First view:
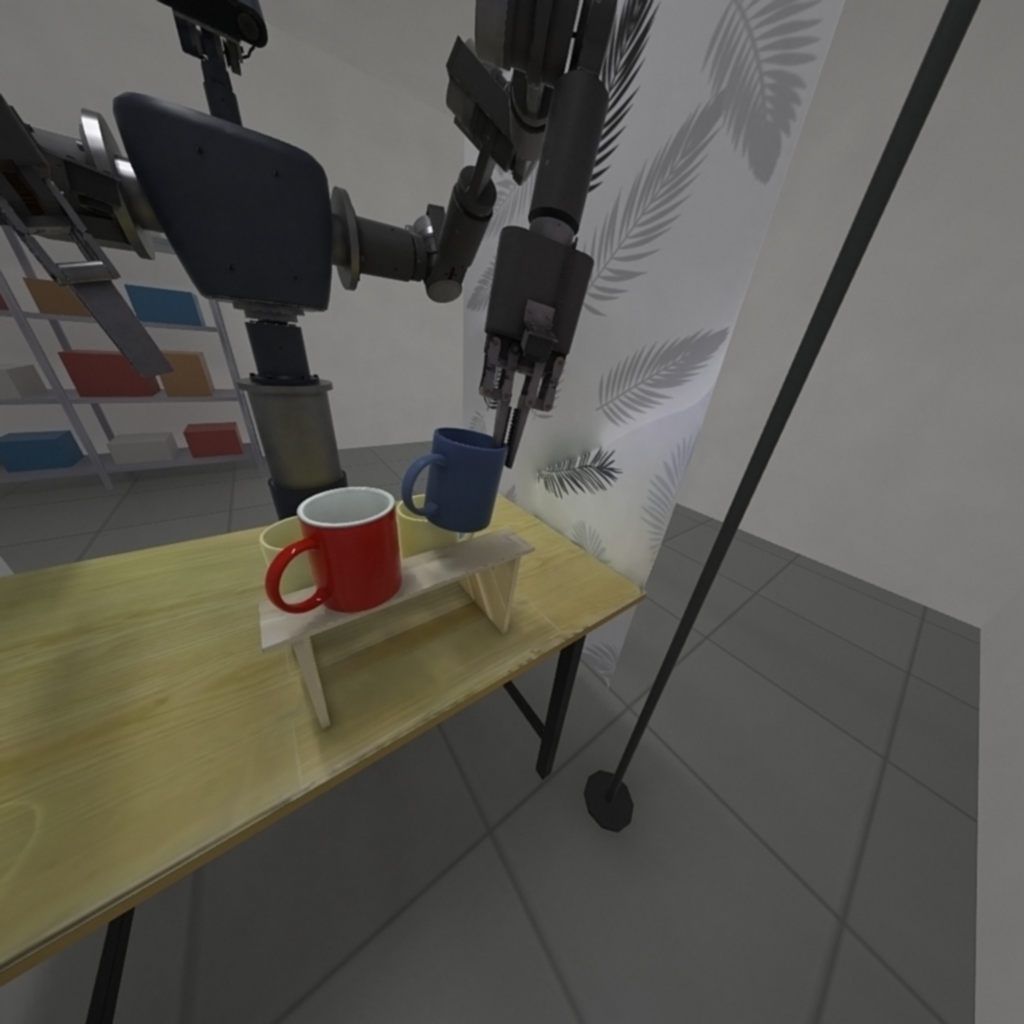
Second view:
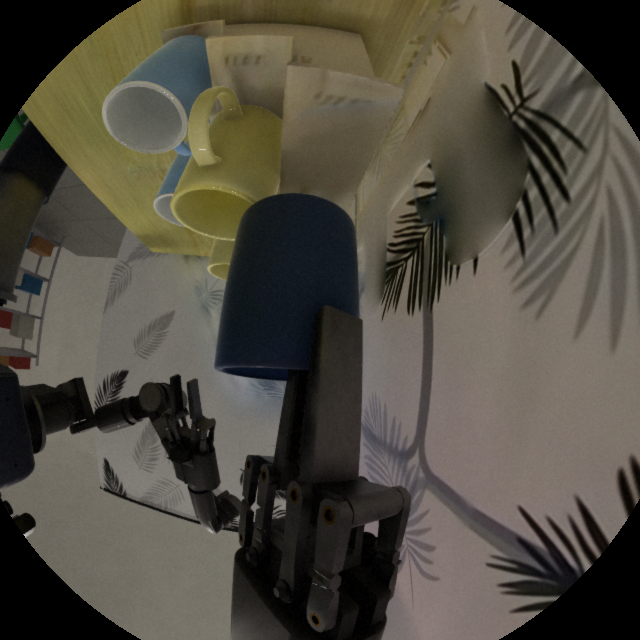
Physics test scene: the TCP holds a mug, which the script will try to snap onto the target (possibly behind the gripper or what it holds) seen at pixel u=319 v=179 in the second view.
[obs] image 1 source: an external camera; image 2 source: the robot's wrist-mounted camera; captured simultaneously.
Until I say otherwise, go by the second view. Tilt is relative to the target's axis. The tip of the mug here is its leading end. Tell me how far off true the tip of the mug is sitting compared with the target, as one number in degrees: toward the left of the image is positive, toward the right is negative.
3°
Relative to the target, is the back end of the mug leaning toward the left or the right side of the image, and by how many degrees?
Toward the right side, 3 degrees
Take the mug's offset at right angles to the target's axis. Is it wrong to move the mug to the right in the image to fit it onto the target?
No
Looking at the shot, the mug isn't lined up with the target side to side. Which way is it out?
Left
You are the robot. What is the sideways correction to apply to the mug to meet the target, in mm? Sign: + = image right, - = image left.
+10.4 mm
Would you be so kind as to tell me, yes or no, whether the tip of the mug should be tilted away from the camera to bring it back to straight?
No
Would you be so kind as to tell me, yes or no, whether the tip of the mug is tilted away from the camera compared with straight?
Yes
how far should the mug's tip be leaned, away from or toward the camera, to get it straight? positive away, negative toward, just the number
-9°
